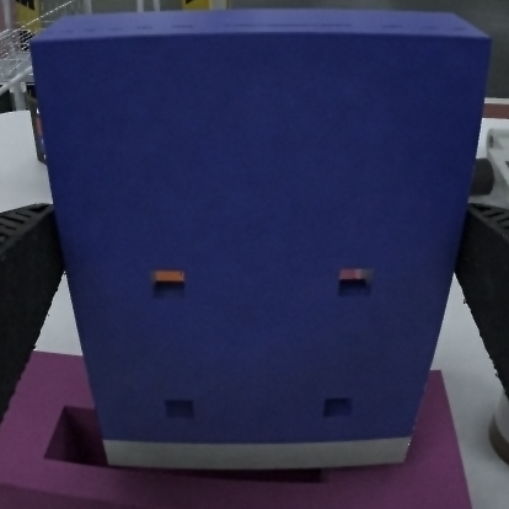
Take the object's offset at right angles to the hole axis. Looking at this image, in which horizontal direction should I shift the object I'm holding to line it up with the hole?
To the left.
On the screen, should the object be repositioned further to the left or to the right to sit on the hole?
It should be repositioned further to the left.
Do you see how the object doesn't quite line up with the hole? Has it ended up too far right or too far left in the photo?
It's ended up too far right.
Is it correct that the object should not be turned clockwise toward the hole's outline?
No
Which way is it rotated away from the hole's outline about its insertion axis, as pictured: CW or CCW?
CCW
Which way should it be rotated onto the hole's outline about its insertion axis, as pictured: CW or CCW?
CW
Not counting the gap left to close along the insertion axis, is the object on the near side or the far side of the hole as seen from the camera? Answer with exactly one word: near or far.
near
